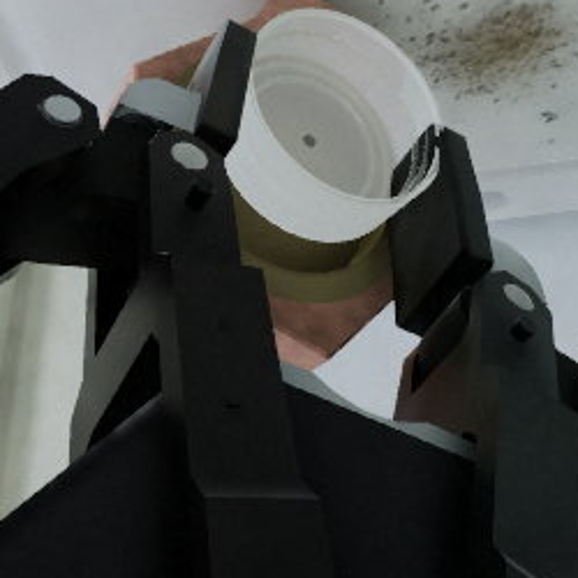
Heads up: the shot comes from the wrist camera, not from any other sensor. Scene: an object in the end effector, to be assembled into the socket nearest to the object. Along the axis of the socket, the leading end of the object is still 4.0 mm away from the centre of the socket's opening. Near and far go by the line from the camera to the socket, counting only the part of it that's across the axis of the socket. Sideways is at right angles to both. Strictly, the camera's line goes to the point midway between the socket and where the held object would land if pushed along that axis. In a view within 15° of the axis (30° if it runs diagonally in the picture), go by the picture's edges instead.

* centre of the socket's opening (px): [293, 158]
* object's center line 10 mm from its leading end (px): [330, 118]
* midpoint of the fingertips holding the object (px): [322, 108]
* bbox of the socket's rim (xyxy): [186, 62, 390, 273]
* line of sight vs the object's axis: 41.2 degrees
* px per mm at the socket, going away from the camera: 3.7
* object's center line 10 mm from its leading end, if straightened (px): [330, 119]
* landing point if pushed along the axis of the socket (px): [299, 151]

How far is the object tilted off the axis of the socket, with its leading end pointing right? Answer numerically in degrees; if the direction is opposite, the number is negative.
0.0

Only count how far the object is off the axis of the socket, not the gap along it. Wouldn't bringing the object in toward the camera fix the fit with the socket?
Yes
